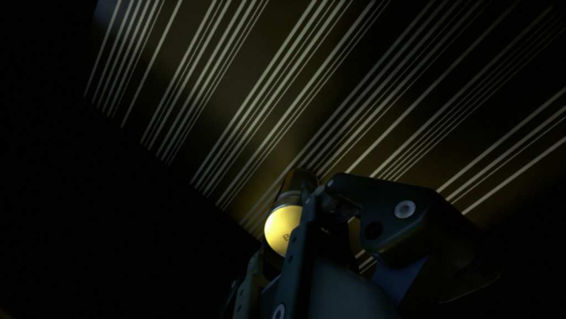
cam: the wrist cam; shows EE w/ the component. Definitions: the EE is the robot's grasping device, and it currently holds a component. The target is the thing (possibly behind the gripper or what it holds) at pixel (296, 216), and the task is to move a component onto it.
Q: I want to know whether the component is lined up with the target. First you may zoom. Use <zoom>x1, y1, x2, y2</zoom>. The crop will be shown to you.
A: <zoom>250, 180, 360, 290</zoom>
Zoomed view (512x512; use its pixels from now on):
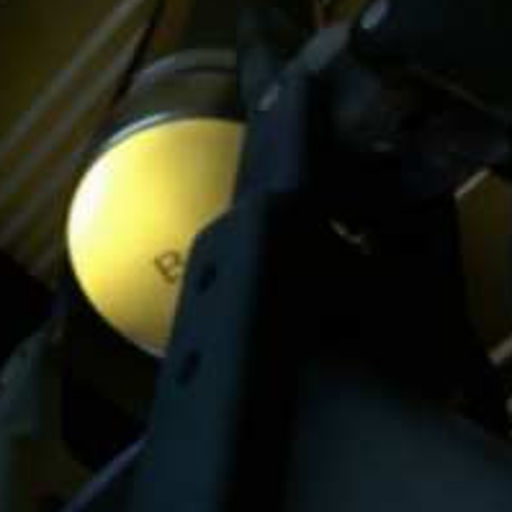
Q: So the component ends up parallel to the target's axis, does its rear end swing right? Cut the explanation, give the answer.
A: no
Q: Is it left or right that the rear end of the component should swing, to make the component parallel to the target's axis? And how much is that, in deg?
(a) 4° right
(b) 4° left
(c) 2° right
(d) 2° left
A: b
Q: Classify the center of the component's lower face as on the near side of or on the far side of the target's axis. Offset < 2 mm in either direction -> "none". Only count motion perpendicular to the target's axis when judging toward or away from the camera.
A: none
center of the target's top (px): (216, 168)
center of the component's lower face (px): (208, 193)
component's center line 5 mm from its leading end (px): (207, 211)
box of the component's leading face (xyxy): [78, 71, 342, 307]
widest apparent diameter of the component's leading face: 265 px
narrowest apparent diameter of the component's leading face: 234 px
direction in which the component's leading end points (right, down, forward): [0.09, -0.22, 0.97]
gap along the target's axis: 8.6 mm
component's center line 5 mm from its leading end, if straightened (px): (205, 211)
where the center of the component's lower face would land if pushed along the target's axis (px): (212, 166)
